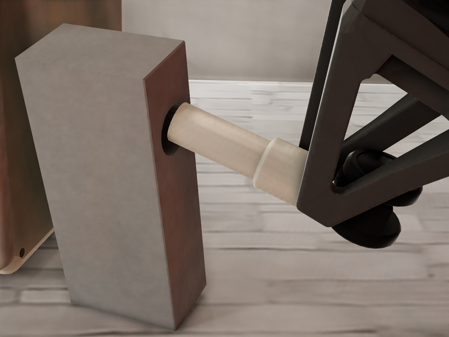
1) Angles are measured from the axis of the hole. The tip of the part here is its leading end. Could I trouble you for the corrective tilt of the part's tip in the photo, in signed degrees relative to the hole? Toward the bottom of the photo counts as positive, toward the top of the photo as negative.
+14°
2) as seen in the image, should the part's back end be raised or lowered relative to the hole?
it should be raised.
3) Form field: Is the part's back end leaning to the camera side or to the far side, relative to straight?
The back end leans 11° to the far side.
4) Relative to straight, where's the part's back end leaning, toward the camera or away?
It's leaning away from the camera.
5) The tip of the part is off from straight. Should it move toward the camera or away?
away
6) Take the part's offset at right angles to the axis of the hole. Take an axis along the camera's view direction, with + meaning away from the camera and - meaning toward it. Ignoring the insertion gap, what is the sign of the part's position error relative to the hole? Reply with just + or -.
-
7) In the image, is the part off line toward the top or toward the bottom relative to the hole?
Toward the top
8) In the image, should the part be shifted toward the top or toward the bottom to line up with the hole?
Toward the bottom
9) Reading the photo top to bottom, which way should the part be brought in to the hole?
Toward the bottom
